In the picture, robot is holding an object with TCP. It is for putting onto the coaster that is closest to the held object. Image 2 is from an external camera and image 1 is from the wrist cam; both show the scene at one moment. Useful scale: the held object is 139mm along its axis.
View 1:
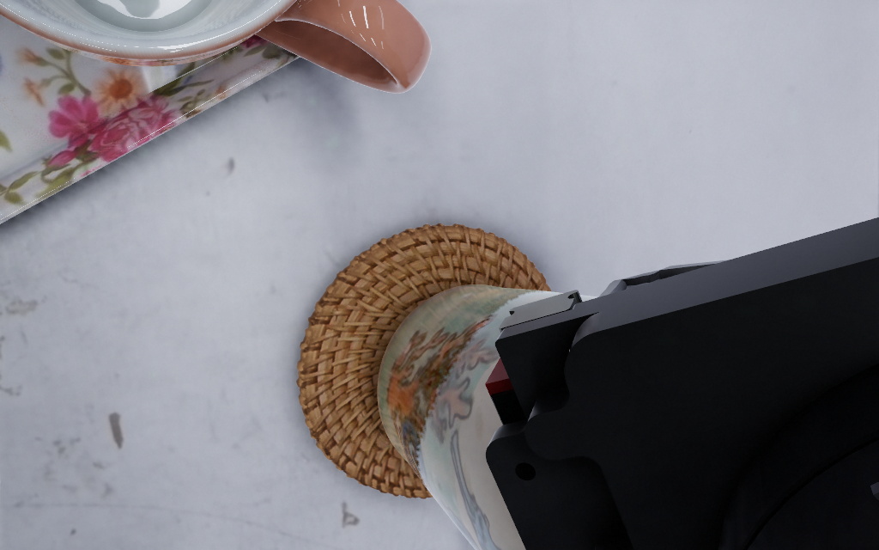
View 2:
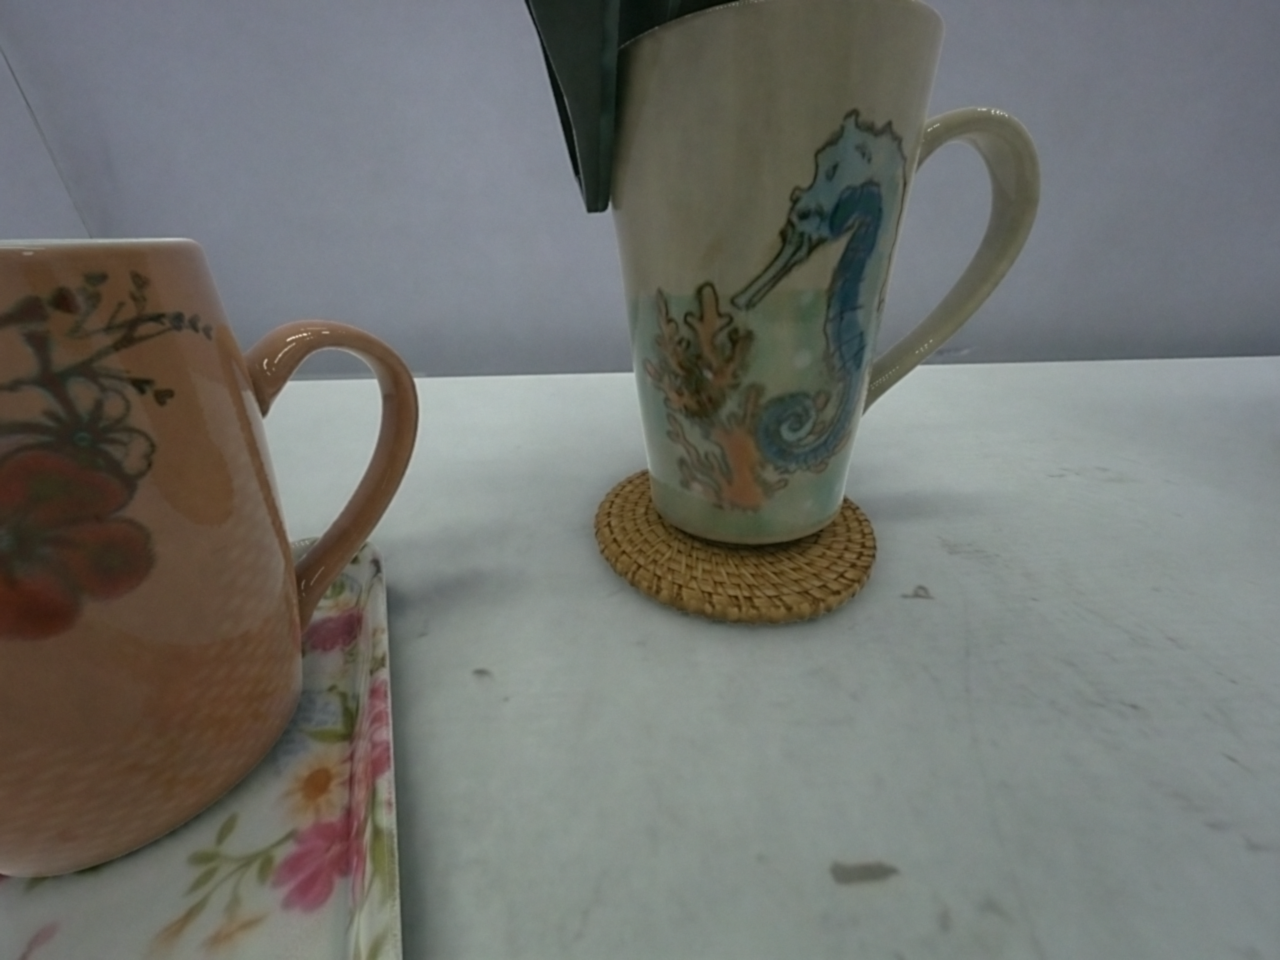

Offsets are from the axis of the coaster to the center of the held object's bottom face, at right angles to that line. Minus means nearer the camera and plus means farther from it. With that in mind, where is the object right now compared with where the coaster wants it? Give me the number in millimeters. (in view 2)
+11.1 mm
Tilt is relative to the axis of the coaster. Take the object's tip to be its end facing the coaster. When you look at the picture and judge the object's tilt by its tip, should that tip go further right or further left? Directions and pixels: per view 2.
The tip should go further left.
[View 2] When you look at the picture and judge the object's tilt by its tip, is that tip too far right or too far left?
The tip is too far right.
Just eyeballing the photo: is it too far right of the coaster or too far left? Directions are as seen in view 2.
It's too far right.
